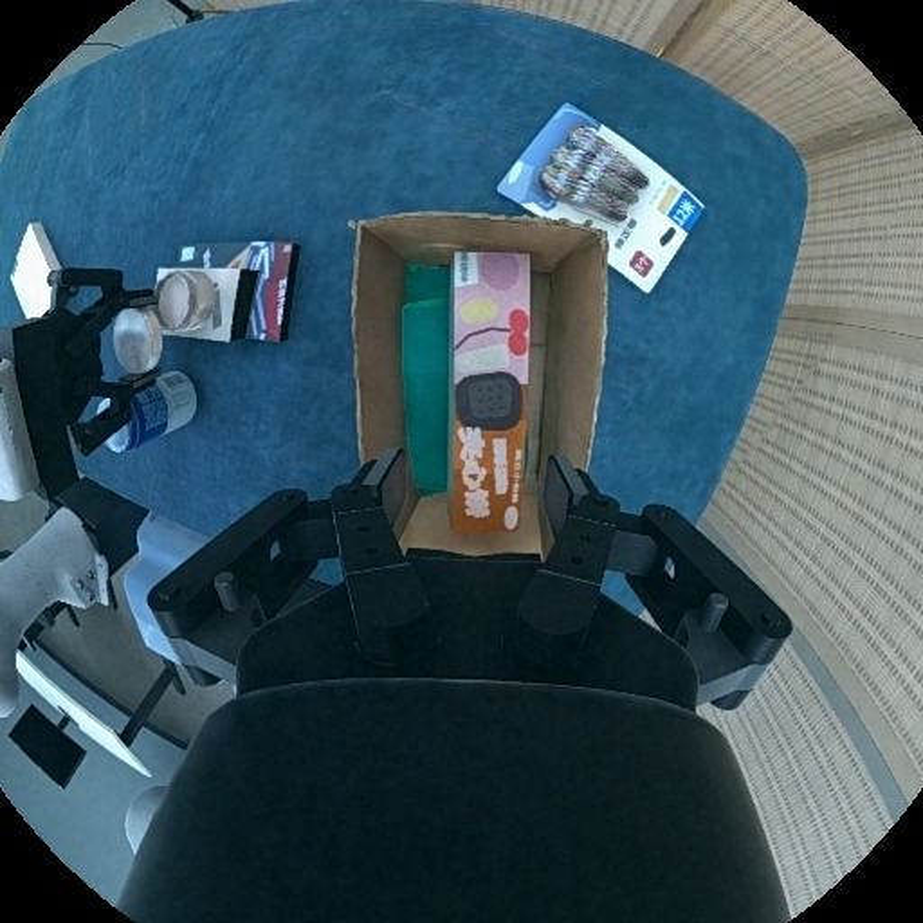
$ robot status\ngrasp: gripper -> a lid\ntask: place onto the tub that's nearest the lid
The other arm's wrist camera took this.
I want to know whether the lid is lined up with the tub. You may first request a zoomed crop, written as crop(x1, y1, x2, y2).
crop(70, 220, 260, 410)
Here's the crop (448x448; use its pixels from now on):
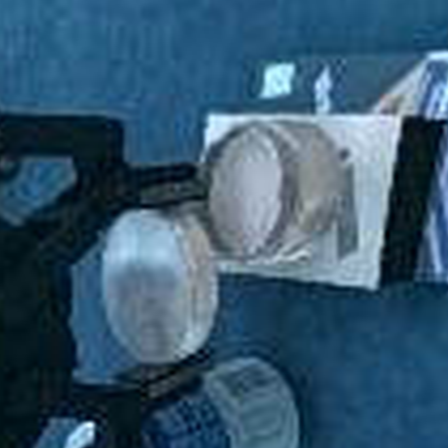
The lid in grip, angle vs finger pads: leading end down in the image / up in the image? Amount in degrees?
Can't tell exactly from this view: somewhere between 22 degrees up and 8 degrees down. A closer look or another angle would help.
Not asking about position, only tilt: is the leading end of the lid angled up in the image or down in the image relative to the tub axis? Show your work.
Leading end at (169, 279)
10 mm back along its center line: (149, 285)
If it were straight, that would be at (150, 283)
The difference has a component of 2.2 px down in the image
At about 2.8 px/mm, that's 2.2 / 2.8 = 0.8 mm
Its back end leans asin(0.8 / 10) = 5° that way, so its leading end points up in the image
So: up
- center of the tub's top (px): (234, 192)
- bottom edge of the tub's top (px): (235, 262)
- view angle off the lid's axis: 50 degrees
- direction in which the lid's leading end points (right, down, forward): [0.08, -0.44, 0.89]
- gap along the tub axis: 22.8 mm
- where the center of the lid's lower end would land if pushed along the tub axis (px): (210, 271)
